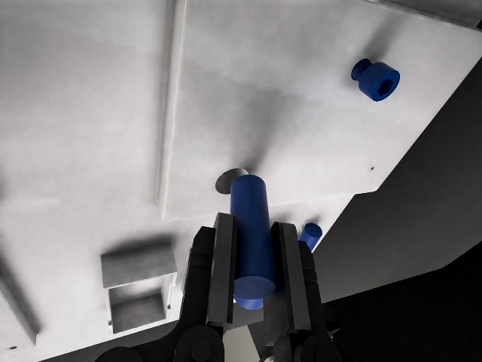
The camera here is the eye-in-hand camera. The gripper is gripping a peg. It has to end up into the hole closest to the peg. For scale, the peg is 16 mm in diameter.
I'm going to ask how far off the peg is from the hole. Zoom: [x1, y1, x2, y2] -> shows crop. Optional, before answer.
[160, 100, 380, 320]
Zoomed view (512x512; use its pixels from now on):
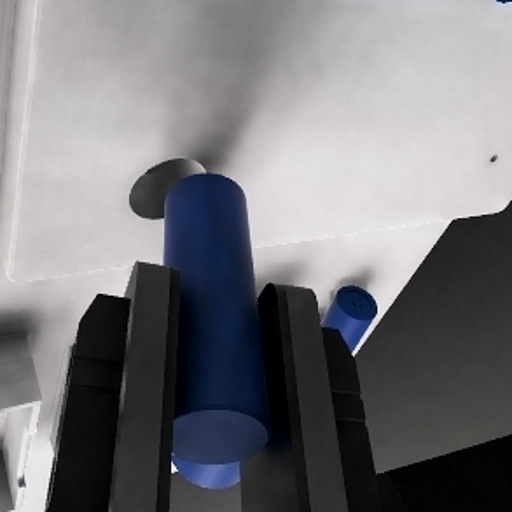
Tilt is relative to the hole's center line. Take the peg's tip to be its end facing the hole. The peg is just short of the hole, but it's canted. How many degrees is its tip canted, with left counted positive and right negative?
-18°
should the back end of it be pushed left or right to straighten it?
right
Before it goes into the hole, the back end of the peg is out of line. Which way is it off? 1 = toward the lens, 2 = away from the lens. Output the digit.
1
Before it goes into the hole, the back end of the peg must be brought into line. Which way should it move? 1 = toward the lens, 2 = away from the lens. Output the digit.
2
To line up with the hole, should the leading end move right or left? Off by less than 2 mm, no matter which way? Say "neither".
Left
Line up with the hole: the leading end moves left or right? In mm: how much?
5.3 mm left
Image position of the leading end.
[205, 203]
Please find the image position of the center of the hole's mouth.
[168, 190]
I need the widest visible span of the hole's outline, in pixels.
82
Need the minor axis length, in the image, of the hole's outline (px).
52
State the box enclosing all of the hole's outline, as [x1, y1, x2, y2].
[129, 158, 206, 219]
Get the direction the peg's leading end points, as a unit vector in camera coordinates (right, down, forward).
[0.00, -0.65, 0.76]
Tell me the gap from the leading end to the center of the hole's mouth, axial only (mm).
8.0
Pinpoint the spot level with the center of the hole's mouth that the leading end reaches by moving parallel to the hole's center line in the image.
[190, 175]
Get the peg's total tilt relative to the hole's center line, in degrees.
22
